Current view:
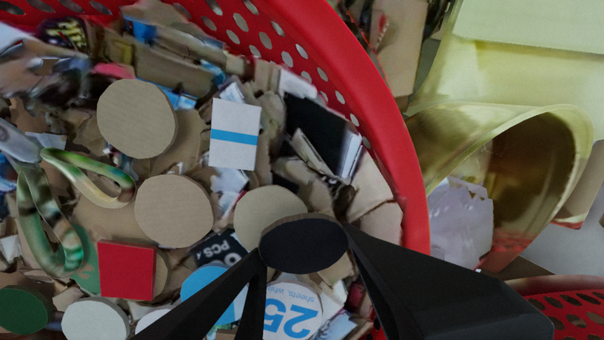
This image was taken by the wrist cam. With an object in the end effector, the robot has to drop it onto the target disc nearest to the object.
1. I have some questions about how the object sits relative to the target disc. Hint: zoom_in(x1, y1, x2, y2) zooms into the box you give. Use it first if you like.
zoom_in(170, 90, 420, 340)
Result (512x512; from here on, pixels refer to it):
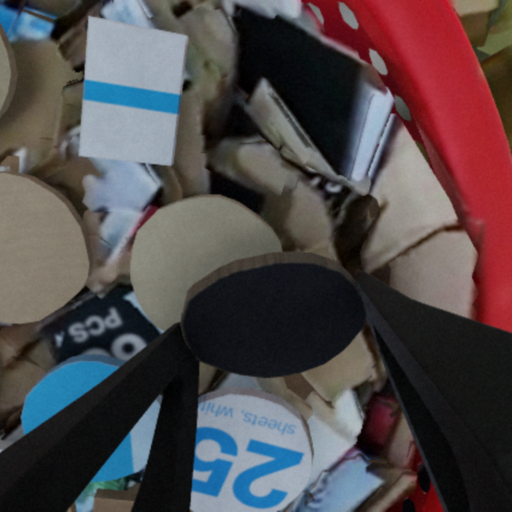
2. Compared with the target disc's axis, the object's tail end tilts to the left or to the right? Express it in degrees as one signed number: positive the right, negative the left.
6
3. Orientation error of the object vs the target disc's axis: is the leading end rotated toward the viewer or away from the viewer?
toward
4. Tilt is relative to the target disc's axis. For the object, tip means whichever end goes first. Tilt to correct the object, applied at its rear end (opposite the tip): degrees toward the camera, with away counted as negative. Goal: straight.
20°
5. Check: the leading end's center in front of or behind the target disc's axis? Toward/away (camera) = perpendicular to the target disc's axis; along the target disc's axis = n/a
in front
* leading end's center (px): (273, 315)
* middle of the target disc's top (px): (207, 273)
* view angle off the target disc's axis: 28°
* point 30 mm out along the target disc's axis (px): (192, 321)
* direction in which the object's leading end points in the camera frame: [-0.08, -0.51, 0.85]
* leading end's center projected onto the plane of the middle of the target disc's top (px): (271, 270)
